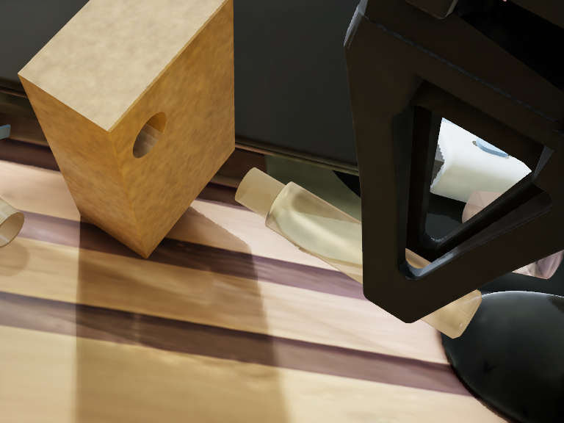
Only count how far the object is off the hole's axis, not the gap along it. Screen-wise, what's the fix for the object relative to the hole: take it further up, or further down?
Take it further down on the screen.

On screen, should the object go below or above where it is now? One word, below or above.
below

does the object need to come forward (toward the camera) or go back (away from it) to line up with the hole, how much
forward, 2.4 mm

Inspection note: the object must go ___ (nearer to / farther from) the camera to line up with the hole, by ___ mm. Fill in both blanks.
Nearer to, 2.4 mm
